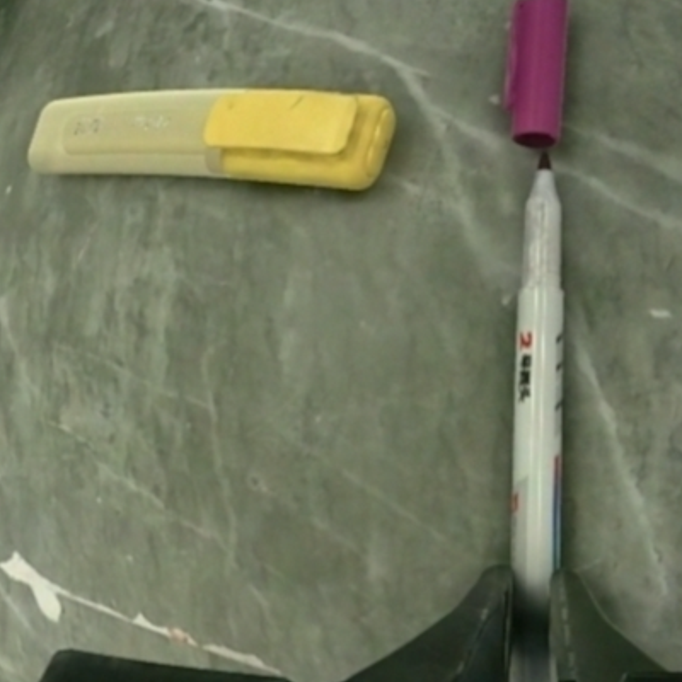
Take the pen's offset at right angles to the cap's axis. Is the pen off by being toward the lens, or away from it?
Away from the lens, 4.4 mm.
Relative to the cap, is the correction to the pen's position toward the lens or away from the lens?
Toward the lens
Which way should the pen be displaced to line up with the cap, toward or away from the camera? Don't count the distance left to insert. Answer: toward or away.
toward
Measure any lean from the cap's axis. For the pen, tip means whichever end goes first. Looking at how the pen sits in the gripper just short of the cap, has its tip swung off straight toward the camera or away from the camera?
Its tip has swung 4° away from the camera.
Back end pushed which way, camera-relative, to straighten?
Away from the camera.
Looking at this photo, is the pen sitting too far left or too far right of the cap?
It's sitting too far right.
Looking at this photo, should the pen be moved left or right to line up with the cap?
It should be moved left.
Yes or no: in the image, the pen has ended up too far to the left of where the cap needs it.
No
